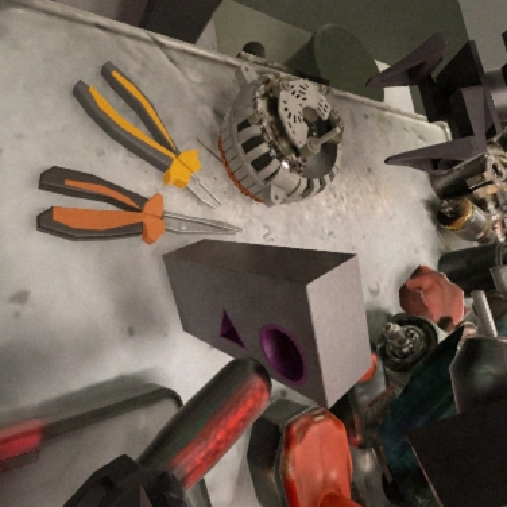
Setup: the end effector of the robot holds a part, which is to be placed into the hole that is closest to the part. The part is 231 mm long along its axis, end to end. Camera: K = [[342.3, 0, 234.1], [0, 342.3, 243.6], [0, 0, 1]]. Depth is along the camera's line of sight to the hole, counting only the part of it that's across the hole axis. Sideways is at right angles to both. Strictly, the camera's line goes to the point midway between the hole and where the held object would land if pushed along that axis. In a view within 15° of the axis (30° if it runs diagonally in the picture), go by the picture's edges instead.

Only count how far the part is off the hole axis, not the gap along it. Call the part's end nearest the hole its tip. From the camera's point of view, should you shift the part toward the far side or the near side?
The far side
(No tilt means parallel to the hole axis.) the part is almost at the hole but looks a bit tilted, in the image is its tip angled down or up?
its tip is angled up.
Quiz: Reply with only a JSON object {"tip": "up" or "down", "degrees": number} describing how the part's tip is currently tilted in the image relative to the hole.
{"tip": "up", "degrees": 10}
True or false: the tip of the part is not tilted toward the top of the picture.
False
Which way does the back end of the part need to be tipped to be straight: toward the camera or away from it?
The back end needs to be tipped away from the camera.
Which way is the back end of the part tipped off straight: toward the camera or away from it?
The back end is tipped toward the camera.
